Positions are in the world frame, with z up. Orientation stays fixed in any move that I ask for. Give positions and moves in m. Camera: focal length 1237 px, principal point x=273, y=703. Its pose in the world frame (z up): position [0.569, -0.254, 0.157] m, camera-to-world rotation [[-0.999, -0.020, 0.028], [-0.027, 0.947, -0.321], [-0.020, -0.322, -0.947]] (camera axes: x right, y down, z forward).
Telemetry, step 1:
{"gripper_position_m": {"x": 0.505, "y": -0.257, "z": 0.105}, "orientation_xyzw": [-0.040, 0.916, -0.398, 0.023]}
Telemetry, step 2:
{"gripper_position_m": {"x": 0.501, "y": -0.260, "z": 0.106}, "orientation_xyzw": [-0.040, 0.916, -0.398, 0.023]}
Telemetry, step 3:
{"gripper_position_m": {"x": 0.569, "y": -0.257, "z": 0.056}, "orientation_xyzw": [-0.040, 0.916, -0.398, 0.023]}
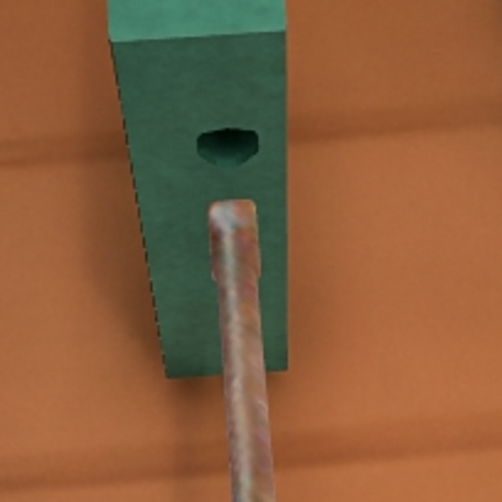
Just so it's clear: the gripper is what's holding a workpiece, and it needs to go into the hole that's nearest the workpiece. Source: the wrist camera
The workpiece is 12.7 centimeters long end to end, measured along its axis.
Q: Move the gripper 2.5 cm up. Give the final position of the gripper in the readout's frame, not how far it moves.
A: {"x": 0.569, "y": -0.257, "z": 0.081}
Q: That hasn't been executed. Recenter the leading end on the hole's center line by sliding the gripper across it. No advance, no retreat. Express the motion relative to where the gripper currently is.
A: {"x": 0.000, "y": 0.000, "z": -0.002}
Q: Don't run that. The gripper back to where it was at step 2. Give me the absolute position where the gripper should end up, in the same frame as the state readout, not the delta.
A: {"x": 0.501, "y": -0.260, "z": 0.106}
